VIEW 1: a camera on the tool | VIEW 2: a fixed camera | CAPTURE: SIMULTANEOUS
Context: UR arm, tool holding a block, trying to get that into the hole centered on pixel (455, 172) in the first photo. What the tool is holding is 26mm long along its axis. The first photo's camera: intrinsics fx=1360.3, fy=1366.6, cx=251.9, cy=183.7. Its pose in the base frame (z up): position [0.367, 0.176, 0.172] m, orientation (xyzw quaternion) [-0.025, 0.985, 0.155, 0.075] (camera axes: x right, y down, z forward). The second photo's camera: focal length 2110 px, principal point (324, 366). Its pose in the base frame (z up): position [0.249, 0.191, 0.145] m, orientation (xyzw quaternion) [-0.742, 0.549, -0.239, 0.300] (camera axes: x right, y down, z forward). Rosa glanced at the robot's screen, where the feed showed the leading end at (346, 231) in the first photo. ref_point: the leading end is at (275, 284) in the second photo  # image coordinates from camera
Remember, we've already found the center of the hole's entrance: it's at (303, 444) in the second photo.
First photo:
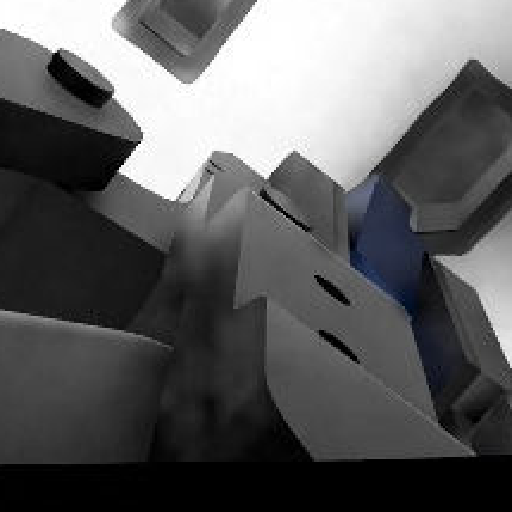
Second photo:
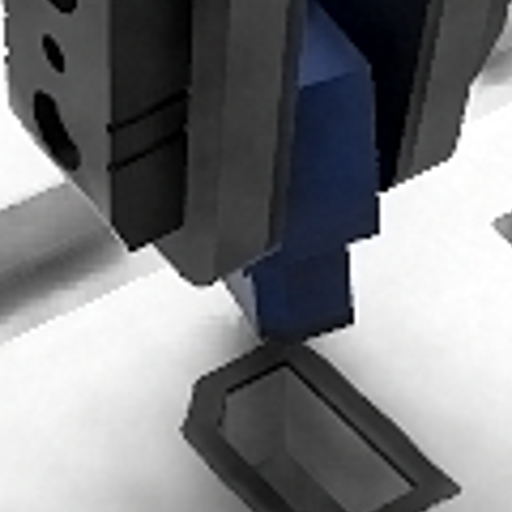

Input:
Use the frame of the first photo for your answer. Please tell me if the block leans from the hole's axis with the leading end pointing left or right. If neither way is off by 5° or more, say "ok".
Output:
ok
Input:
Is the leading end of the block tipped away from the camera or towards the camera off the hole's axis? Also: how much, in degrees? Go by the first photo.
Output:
Towards, 7°
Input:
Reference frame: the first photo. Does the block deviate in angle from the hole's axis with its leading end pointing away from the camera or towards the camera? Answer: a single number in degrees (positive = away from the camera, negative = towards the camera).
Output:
-7
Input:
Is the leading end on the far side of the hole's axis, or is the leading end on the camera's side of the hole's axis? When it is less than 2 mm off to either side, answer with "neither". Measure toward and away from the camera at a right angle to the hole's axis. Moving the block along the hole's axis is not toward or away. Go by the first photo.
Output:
Far side
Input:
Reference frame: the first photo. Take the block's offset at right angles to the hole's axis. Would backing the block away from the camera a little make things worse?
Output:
Yes
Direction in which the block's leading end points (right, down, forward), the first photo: [0.20, -0.40, 0.89]
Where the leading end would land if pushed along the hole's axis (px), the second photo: (274, 332)
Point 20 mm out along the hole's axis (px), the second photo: (308, 267)
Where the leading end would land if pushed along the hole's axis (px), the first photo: (350, 215)
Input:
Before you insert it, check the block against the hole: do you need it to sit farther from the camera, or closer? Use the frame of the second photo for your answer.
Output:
Closer
